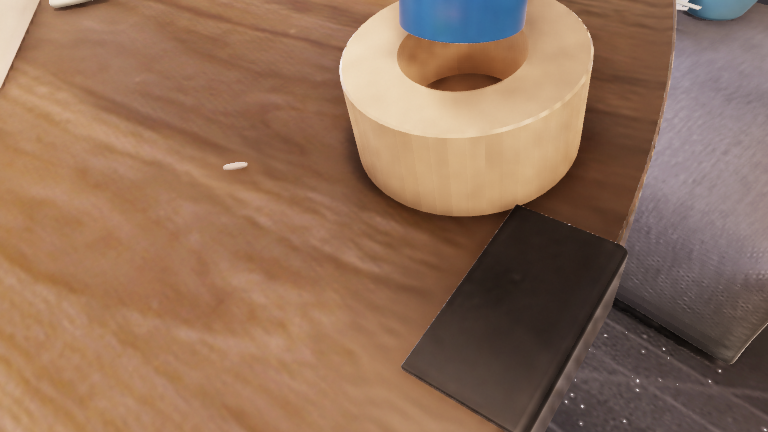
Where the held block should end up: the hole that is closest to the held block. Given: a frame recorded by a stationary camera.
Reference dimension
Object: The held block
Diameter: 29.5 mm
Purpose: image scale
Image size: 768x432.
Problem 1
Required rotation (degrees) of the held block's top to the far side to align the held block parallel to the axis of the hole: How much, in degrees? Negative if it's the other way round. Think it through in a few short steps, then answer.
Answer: If it were straight, the held block would be seen about 57° from end-on
It's seen about 72° from end-on
Its top leans 72 - 57 = 15° to the far side, so its bottom points to the near side
Final answer: -15

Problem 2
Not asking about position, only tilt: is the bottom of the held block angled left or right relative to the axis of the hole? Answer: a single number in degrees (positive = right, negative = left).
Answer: -6

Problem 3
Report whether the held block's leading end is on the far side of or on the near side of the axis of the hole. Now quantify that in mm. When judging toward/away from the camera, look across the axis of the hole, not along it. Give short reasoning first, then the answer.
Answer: Bottom at (461, 22), hole at (461, 49)
Gap along the axis ≈ 6.4 mm
Pushed straight in, it lands at (462, 45)
Its miss has a component of 4.1 px to the far side
Scale that way ≈ 2.42 px/mm
Offset = 4.1 / 2.42 = 1.7 mm
Final answer: 1.7 mm to the far side
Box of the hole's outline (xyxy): [396, 12, 529, 91]
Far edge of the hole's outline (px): (459, 12)
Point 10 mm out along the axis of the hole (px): (459, 12)
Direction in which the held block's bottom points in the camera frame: [0.02, 0.80, 0.60]
